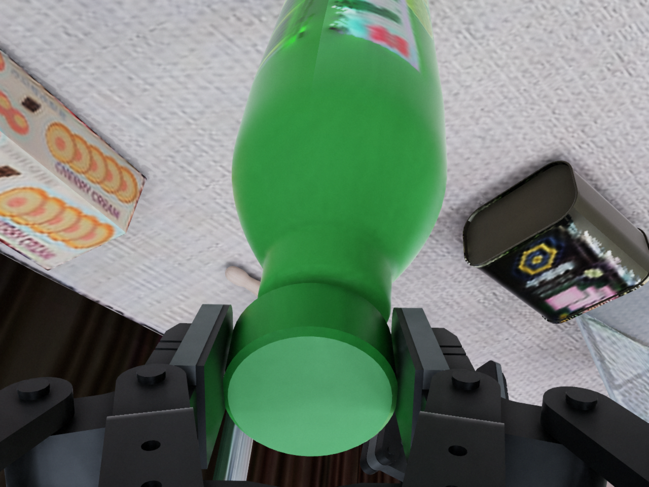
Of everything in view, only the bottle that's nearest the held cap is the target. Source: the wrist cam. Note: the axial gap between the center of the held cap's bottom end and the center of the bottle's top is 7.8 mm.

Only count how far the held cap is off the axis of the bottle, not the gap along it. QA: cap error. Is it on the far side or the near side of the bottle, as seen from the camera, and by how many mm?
Far side, 4.2 mm

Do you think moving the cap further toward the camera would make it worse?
No
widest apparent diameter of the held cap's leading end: 161 px
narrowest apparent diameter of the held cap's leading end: 124 px
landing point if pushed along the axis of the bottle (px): (315, 323)

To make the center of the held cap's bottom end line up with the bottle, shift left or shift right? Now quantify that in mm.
1.7 mm right
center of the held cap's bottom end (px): (311, 349)
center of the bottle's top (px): (323, 314)
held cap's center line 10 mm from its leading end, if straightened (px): (307, 384)

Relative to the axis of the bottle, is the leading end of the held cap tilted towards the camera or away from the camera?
away

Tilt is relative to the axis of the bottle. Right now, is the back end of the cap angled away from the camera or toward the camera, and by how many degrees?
Toward the camera, 16 degrees
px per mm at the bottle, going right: 4.0
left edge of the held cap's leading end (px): (231, 342)
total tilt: 17°
